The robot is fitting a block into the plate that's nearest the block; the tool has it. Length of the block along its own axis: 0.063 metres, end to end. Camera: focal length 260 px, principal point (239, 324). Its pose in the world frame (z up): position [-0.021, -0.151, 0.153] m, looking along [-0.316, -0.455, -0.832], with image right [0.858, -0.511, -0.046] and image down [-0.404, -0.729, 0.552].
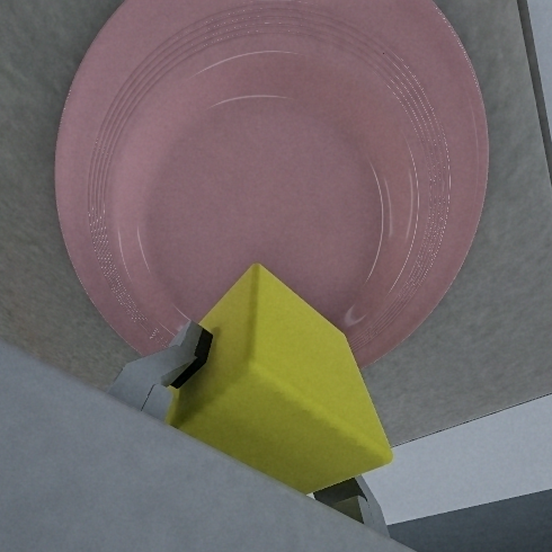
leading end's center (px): (260, 337)
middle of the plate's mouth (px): (260, 258)
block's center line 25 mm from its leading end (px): (259, 372)
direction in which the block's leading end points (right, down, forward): [0.08, -0.57, 0.81]
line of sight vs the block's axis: 38°
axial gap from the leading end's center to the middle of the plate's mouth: 20 mm
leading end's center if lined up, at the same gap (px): (261, 274)
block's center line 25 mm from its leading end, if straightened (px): (261, 371)
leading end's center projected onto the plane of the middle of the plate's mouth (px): (259, 316)
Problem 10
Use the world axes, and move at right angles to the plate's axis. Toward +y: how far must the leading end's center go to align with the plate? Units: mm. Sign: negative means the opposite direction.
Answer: 30
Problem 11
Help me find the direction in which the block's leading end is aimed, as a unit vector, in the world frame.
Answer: [0.04, 0.01, -1.00]
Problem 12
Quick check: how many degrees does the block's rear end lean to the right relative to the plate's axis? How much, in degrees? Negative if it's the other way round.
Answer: -2
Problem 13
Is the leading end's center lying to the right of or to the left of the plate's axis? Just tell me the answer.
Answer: left
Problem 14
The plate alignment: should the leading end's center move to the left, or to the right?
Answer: right
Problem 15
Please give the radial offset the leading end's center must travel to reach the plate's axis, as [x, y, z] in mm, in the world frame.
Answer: [16.6, 30.3, 0.0]
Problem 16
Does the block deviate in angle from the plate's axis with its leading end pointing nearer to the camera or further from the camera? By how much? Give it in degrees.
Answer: 1° nearer
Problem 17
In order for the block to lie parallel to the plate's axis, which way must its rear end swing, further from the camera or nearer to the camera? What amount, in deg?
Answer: 1° nearer
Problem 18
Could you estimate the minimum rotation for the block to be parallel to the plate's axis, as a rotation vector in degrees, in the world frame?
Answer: [0, 3, 0]
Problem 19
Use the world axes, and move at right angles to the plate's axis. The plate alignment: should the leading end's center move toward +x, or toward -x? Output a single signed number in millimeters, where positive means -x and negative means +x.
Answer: -17
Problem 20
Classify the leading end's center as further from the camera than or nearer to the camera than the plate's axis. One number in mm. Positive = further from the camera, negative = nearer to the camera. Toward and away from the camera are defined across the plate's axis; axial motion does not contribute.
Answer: 35
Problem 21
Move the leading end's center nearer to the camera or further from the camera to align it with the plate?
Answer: nearer
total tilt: 3°
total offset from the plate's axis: 35 mm
